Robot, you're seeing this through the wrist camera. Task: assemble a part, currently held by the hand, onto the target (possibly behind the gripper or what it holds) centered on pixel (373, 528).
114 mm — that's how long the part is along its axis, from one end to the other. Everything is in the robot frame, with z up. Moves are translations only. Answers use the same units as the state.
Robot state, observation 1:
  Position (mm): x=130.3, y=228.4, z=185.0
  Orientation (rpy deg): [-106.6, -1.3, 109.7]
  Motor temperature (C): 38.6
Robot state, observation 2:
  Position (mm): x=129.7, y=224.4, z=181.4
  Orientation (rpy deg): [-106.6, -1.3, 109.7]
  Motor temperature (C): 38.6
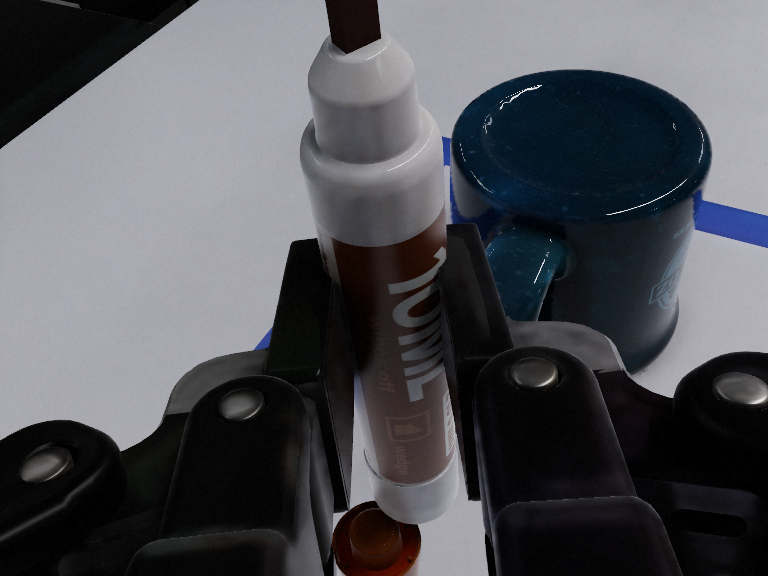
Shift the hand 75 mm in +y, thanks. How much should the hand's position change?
x=0.0, y=75.0, z=0.0
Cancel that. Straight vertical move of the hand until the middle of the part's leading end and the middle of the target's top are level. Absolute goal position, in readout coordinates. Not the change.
x=129.7, y=224.4, z=177.6
